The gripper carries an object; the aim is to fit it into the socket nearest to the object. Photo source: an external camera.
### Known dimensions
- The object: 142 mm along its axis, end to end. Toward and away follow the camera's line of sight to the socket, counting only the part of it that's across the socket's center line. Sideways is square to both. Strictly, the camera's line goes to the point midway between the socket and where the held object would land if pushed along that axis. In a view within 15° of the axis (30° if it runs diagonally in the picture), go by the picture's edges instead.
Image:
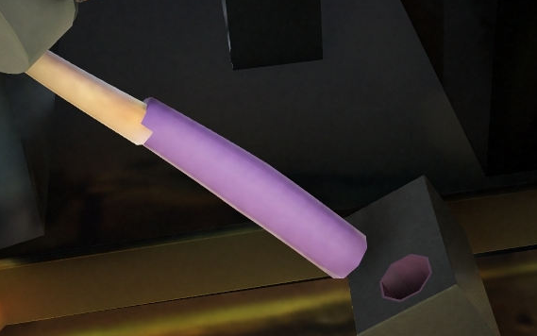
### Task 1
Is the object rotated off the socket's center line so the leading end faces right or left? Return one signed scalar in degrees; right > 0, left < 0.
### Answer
13

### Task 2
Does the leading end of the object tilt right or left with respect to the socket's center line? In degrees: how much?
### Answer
right, 13°

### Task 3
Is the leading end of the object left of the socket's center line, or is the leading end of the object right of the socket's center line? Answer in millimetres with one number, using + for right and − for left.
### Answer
-7.4

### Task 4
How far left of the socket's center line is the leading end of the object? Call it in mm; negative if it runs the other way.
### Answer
7.4

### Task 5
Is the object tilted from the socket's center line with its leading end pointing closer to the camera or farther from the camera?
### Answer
closer

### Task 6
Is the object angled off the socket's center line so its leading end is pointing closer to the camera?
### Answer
yes

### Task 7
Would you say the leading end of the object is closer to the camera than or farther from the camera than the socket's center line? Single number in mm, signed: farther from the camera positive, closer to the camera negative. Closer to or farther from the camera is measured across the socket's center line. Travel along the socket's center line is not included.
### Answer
4.6
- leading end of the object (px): (349, 257)
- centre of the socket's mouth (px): (405, 277)
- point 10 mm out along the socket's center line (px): (384, 251)
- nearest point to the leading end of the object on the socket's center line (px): (380, 246)
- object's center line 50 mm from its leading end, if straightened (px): (231, 115)
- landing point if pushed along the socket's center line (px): (374, 287)
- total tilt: 15°
